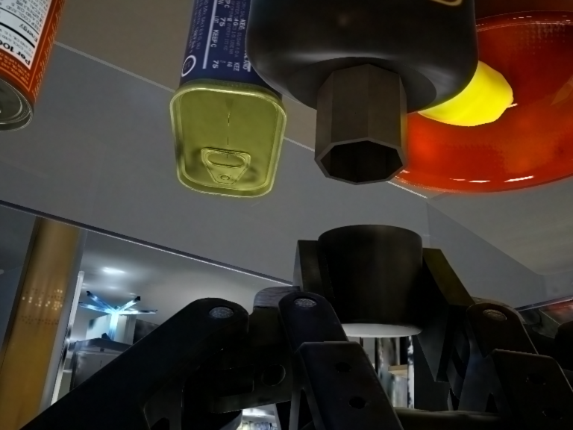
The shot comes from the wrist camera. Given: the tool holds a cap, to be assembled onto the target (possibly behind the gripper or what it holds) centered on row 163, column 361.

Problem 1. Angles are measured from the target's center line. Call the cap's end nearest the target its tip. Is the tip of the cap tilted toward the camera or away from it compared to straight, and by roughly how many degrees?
Toward the camera, 6°

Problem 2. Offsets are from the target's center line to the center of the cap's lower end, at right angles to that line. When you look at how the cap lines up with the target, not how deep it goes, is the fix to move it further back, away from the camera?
No

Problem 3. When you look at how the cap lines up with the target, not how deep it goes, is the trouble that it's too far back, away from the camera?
Yes

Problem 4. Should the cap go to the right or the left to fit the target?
It should go to the left.

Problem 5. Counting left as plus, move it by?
2 mm
